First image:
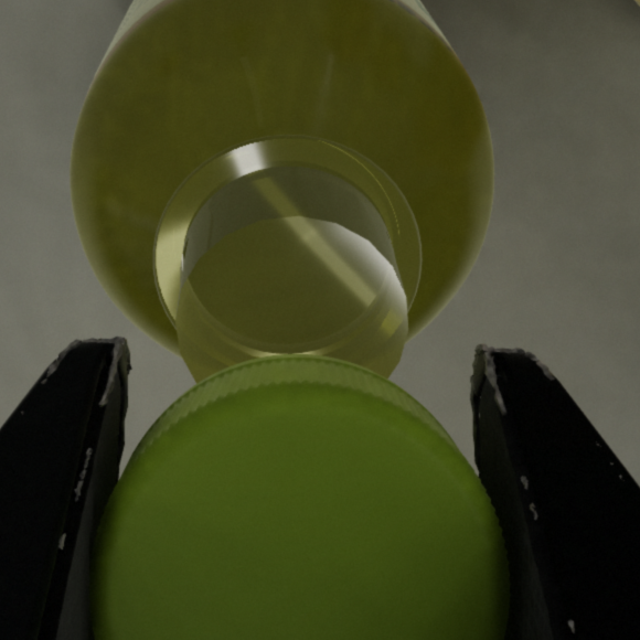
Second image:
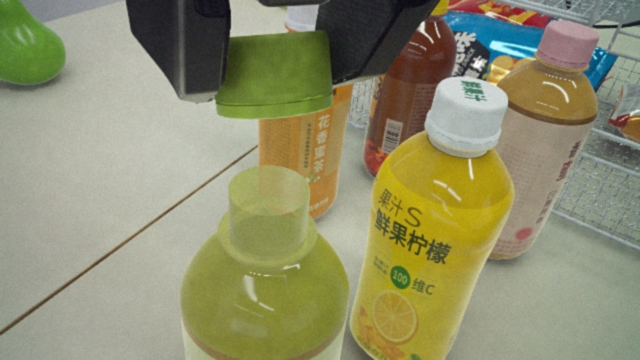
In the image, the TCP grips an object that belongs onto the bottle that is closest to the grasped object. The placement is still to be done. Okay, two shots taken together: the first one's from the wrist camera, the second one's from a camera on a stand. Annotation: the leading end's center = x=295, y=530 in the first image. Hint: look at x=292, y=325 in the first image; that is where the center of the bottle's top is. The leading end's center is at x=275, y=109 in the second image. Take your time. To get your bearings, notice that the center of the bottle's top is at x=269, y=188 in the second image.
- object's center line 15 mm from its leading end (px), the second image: x=269, y=47

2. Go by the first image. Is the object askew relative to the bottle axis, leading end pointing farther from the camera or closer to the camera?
farther
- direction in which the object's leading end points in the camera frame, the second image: [0.07, 0.95, 0.29]
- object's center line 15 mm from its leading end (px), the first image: x=299, y=584
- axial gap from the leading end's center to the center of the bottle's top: 29.1 mm
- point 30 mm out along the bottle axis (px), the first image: x=302, y=489

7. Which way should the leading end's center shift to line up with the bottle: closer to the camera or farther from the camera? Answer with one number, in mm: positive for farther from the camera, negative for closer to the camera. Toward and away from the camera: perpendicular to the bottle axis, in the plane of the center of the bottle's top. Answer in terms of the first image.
-4.6

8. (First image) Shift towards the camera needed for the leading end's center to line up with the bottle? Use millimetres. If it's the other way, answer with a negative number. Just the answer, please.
4.6
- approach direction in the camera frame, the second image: [-0.08, 0.80, 0.60]
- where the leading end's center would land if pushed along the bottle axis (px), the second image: x=272, y=198
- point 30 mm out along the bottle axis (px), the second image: x=272, y=97
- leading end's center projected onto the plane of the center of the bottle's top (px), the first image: x=288, y=365

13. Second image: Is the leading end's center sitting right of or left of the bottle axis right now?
right

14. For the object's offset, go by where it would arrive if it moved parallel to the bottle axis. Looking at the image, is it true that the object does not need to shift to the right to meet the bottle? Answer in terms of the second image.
Yes

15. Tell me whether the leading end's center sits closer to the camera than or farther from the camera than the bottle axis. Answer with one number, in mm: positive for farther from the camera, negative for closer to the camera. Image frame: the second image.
-4.5

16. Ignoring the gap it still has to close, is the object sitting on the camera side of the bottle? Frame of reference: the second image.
Yes
